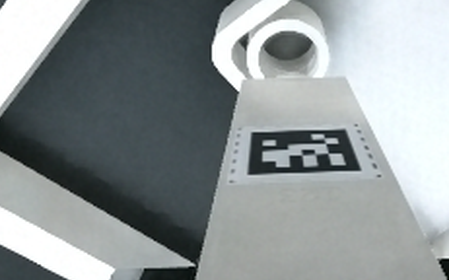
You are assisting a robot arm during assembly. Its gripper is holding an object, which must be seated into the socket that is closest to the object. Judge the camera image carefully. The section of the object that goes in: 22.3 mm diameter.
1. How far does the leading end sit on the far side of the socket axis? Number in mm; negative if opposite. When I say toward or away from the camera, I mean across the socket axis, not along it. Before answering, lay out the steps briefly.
Leading end at (292, 99), socket at (288, 59)
Gap along the axis ≈ 30.4 mm
Pushed straight in, it lands at (289, 63)
Its miss has a component of 4.1 px to the far side
Scale that way ≈ 2.32 px/mm
Offset = 4.1 / 2.32 = 1.8 mm
Answer: +1.8

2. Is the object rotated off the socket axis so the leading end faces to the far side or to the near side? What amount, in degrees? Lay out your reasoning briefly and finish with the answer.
If it were straight, the object would be seen about 28° from end-on
It's seen about 18° from end-on
Its tail end leans 28 - 18 = 10° to the near side, so its leading end points to the far side
Answer: 10° to the far side
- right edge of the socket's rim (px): (319, 57)
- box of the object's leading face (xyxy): [262, 71, 321, 126]
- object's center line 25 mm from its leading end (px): (294, 125)
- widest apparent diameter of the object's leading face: 59 px
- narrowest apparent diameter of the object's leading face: 55 px
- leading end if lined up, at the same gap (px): (291, 95)
